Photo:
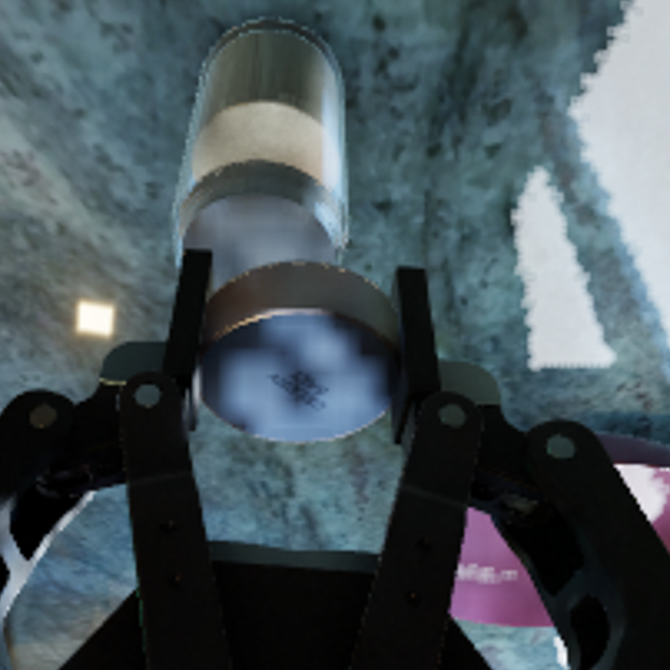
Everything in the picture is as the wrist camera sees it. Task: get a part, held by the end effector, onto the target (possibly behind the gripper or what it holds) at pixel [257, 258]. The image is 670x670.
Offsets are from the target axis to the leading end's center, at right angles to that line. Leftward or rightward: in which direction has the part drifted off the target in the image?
Rightward
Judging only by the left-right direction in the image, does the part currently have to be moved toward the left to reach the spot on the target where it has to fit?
Yes
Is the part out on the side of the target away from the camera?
Yes
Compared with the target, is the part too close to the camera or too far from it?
Too far
